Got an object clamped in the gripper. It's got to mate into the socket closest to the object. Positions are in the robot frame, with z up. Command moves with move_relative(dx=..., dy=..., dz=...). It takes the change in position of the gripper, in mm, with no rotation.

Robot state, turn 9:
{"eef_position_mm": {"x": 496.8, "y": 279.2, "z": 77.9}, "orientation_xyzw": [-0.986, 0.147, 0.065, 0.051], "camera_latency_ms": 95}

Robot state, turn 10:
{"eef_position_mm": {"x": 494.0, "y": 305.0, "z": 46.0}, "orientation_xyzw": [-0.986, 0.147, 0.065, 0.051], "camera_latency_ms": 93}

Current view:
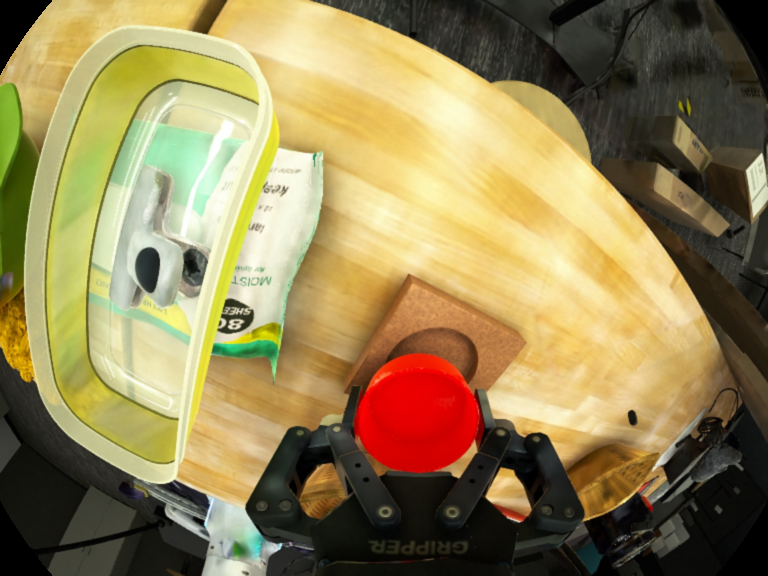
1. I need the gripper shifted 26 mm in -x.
move_relative(dx=-26.0, dy=0.0, dz=0.0)

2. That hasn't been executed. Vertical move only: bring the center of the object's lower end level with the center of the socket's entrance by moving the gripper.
move_relative(dx=0.0, dy=0.0, dz=-29.7)

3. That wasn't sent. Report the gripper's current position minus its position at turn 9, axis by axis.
{"x": -2.8, "y": 25.8, "z": -31.9}
